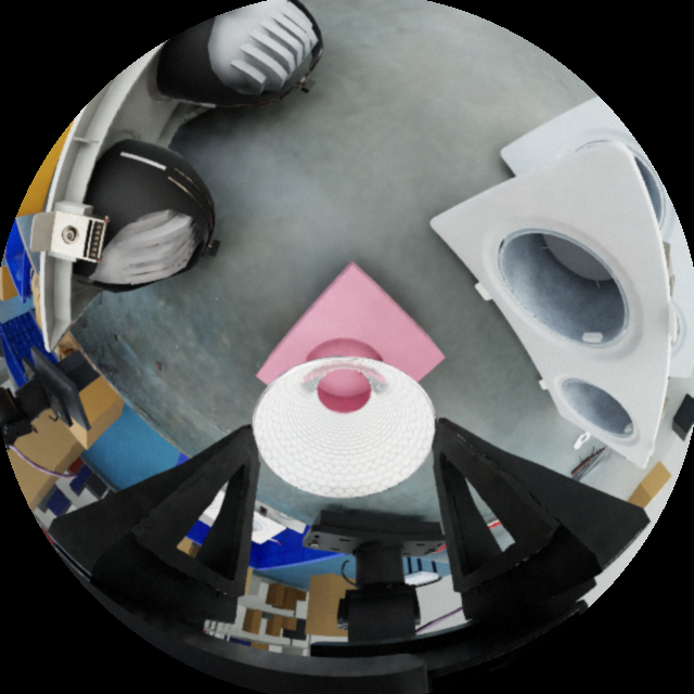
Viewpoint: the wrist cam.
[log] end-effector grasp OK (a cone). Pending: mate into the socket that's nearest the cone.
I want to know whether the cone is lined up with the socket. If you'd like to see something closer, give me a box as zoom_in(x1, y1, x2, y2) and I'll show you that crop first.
zoom_in(230, 240, 490, 500)
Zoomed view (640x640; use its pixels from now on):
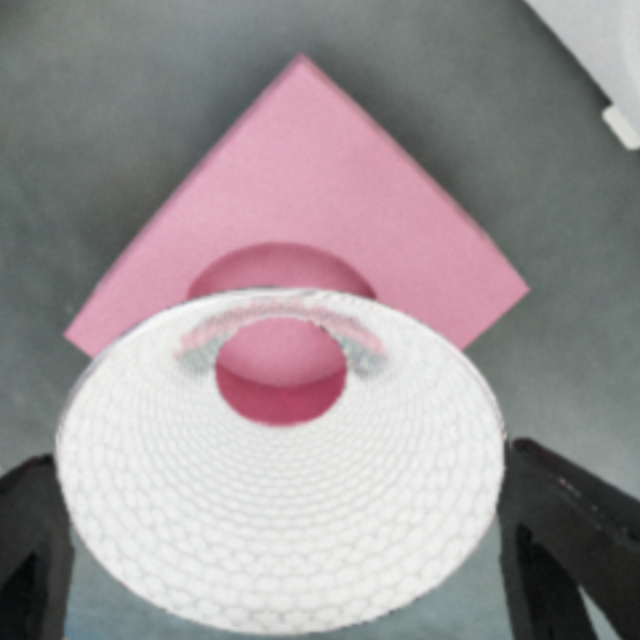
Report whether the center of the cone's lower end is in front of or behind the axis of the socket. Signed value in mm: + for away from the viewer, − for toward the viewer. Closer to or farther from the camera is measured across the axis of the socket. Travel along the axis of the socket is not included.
-6.7
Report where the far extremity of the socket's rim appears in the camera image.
(276, 423)
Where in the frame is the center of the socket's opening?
(280, 340)
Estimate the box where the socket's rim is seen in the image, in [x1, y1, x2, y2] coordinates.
[176, 241, 385, 423]
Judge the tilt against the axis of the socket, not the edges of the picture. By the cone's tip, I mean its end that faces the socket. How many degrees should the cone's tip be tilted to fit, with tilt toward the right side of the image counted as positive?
2°
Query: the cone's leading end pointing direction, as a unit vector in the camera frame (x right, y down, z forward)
[-0.01, -0.34, 0.94]
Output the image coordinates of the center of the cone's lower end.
(280, 374)
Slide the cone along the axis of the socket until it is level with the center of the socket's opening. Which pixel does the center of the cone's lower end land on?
(284, 317)
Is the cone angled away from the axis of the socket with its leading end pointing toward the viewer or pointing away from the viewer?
away
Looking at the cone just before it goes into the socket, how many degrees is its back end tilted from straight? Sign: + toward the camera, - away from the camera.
+4°
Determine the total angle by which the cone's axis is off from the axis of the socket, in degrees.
4 degrees
